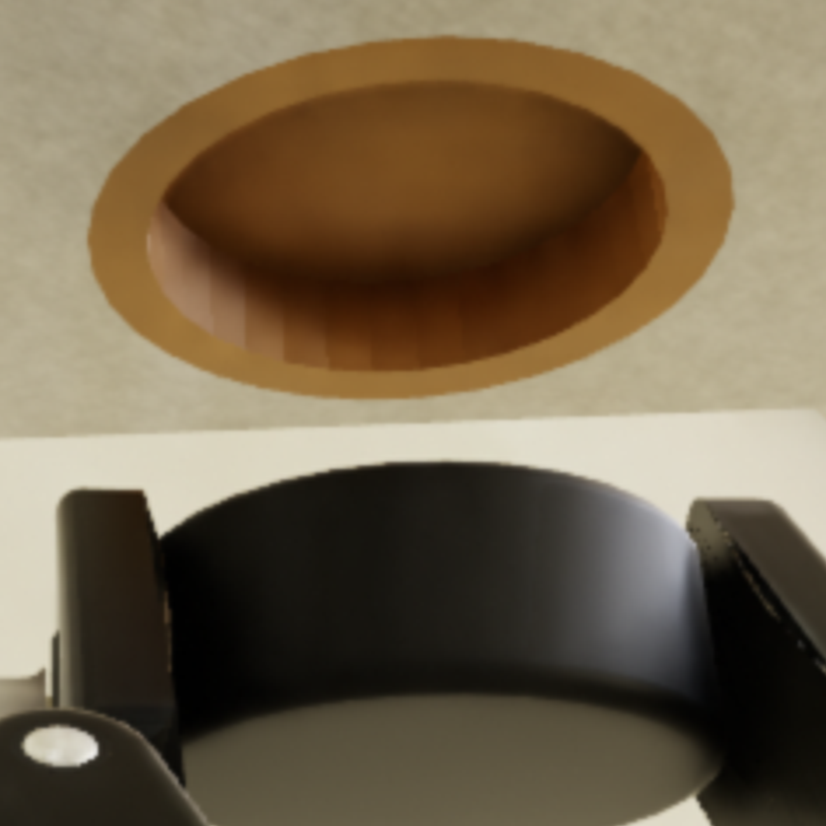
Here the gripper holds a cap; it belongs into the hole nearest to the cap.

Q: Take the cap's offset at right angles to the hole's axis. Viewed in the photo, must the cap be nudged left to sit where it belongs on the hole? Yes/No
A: No

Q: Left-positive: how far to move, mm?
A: -1.8 mm

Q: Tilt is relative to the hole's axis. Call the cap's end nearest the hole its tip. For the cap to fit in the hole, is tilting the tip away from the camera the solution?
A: Yes

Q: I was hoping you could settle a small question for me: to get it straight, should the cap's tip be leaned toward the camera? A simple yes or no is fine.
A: No

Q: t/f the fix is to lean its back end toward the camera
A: true
